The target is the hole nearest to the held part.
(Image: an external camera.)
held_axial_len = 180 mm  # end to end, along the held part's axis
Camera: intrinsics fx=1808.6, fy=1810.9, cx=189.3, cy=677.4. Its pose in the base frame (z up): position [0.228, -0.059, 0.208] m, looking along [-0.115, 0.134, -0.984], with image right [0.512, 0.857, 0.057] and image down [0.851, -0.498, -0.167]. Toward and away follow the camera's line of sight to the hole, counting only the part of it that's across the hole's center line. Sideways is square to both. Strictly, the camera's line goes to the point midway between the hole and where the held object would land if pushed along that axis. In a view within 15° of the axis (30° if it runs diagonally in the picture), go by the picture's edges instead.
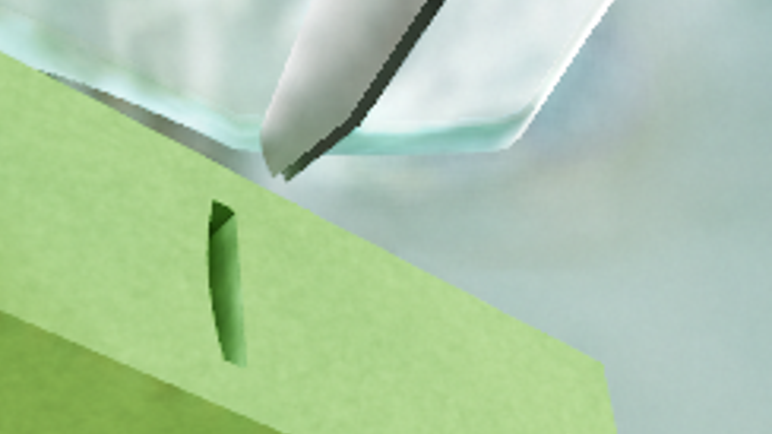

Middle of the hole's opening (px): (224, 280)
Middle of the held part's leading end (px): (271, 149)
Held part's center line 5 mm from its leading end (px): (308, 92)
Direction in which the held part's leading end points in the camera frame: [-0.44, 0.52, 0.73]
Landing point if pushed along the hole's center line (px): (155, 270)
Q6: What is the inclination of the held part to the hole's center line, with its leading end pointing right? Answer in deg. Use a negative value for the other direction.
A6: 9
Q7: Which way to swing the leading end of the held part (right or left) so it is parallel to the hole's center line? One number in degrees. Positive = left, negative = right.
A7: 9
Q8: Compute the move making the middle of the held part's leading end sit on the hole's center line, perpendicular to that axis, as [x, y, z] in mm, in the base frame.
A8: [1.8, 5.0, -4.0]
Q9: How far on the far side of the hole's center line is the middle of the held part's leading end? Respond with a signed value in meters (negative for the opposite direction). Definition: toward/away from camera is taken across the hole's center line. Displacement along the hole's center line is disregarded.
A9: -0.0053
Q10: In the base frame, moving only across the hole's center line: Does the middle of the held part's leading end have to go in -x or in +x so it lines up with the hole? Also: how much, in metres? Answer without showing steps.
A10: 0.0018 m +x
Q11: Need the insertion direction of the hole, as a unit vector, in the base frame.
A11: [0.00, -0.63, -0.78]
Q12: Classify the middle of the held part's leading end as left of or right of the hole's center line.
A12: Left
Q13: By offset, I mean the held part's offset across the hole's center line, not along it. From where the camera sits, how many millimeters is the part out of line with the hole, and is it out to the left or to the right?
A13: 4.0 mm, to the left
